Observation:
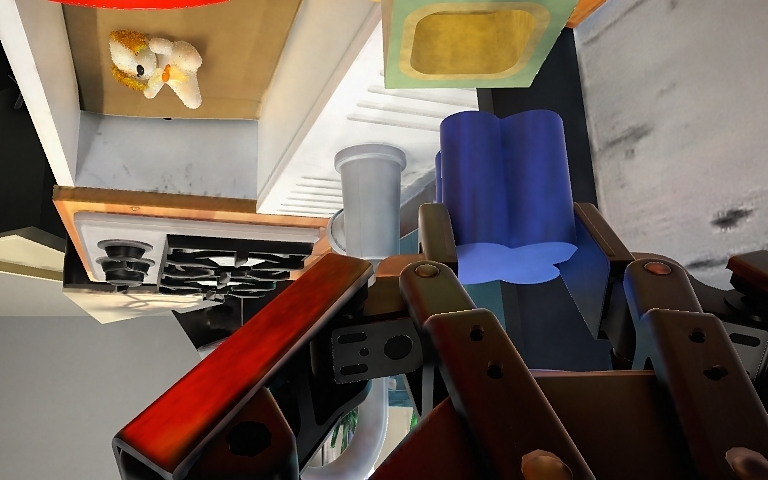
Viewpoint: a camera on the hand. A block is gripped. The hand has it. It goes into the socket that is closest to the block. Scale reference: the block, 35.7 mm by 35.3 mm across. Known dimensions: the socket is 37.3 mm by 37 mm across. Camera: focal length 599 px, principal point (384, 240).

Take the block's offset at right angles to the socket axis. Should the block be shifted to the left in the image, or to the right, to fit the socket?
It should be shifted to the left.

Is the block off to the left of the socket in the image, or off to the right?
It's off to the right.

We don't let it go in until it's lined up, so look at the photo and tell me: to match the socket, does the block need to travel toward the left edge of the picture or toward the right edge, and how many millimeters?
Toward the left edge, 5.4 mm

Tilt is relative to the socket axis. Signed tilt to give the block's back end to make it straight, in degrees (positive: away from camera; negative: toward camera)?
+8°

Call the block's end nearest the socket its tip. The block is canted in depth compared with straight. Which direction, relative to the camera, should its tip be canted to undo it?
Toward the camera

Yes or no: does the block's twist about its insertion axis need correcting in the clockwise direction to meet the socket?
Yes

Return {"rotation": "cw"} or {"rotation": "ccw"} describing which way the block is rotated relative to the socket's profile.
{"rotation": "ccw"}

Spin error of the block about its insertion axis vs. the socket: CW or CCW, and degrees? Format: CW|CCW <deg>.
CCW 3

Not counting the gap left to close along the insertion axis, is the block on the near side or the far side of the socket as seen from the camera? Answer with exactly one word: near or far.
near
